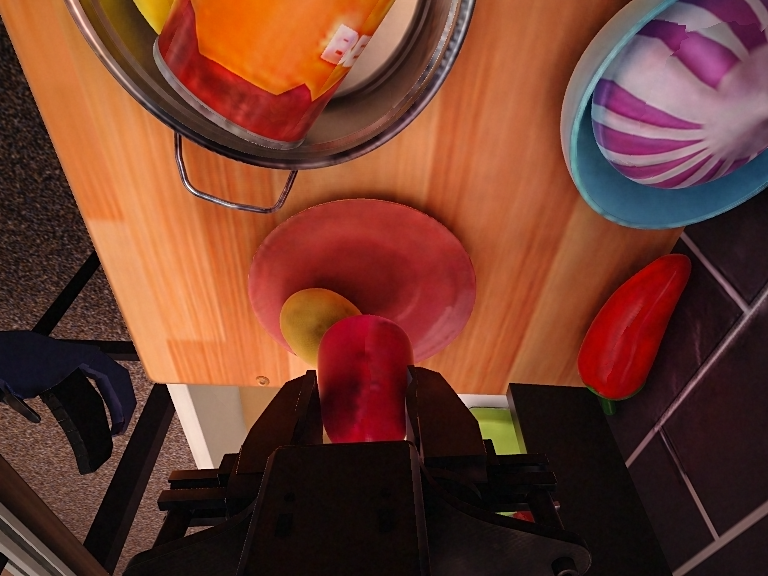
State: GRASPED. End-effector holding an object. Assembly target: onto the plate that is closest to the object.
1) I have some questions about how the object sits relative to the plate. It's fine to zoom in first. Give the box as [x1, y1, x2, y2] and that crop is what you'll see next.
[130, 146, 560, 576]
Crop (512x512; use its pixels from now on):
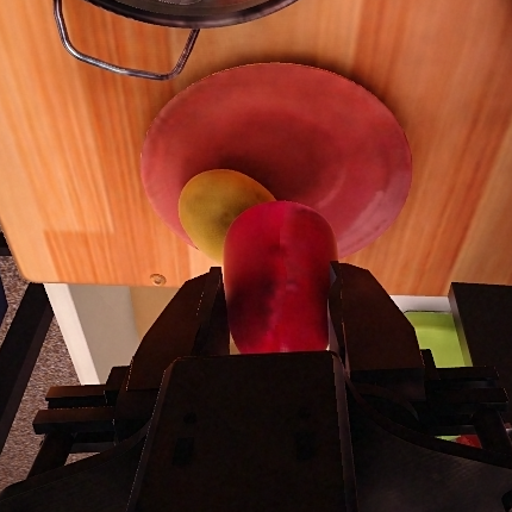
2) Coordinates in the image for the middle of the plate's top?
(277, 178)
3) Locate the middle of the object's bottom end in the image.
(283, 244)
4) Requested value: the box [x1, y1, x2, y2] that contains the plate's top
[160, 77, 394, 255]
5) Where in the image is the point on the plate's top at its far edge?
(275, 255)
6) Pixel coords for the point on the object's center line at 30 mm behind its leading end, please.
(283, 320)
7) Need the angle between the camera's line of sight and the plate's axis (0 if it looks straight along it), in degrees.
42°
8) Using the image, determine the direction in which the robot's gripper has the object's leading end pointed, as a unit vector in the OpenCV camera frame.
[-0.03, -0.63, 0.77]
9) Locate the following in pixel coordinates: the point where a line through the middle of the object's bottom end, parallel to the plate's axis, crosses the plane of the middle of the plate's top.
(284, 186)
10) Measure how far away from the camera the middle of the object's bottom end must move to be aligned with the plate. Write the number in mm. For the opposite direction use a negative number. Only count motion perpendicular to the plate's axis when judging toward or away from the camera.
-4.1
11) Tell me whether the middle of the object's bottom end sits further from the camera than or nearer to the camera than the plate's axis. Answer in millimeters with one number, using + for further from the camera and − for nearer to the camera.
+4.1
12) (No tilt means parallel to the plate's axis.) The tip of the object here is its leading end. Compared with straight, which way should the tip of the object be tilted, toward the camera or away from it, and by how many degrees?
Toward the camera, 2°
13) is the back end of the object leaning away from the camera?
no
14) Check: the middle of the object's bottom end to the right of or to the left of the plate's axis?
Right
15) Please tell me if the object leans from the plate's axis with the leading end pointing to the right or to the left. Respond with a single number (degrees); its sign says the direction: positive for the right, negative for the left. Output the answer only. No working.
-1
